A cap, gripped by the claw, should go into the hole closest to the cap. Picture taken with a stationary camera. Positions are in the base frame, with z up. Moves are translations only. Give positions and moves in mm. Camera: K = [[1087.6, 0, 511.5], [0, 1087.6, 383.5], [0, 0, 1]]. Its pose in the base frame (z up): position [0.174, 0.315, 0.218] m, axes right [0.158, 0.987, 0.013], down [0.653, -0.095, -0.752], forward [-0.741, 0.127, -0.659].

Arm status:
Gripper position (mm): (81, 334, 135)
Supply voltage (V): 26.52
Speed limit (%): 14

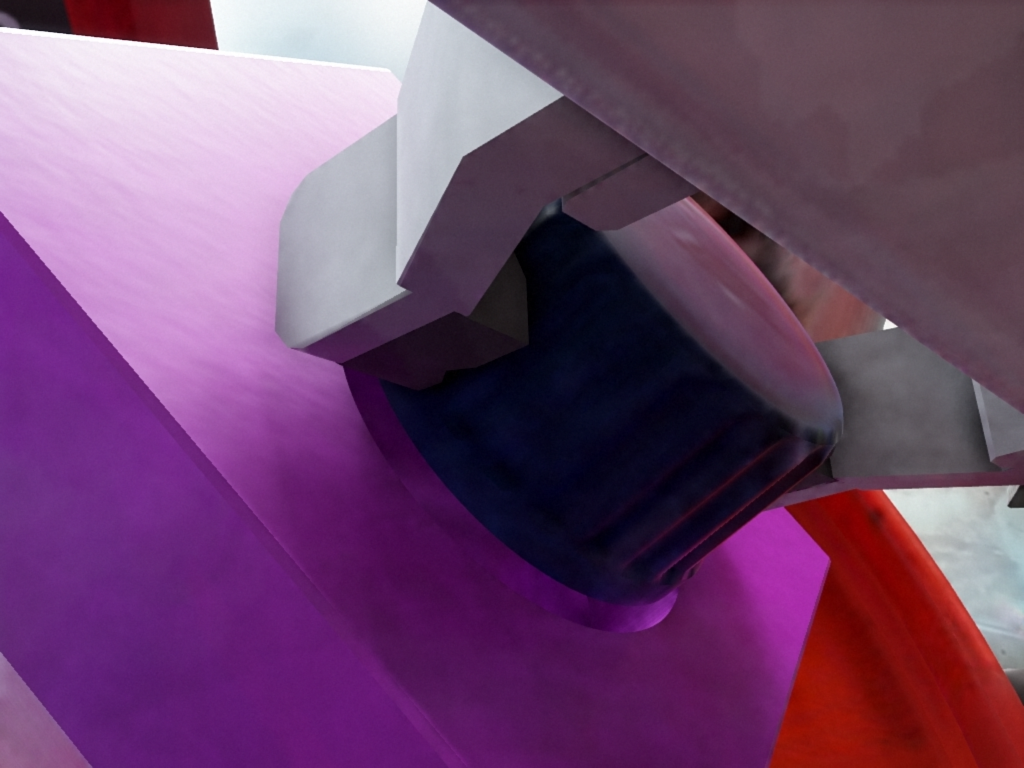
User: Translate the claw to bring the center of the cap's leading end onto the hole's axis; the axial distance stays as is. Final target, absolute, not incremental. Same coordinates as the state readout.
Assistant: (81, 334, 135)
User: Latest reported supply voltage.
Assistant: 26.52 V
